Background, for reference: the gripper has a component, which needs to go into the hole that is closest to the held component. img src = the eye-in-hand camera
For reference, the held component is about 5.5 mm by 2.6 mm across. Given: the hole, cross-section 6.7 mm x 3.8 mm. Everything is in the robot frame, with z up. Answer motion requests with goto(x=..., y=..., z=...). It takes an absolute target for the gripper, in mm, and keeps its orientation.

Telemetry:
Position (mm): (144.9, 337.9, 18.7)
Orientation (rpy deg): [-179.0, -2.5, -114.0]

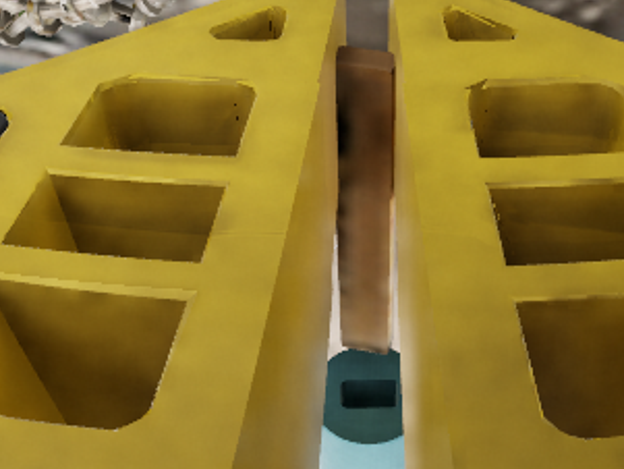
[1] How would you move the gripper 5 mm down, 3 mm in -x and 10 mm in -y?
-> goto(x=141.9, y=327.9, z=13.7)
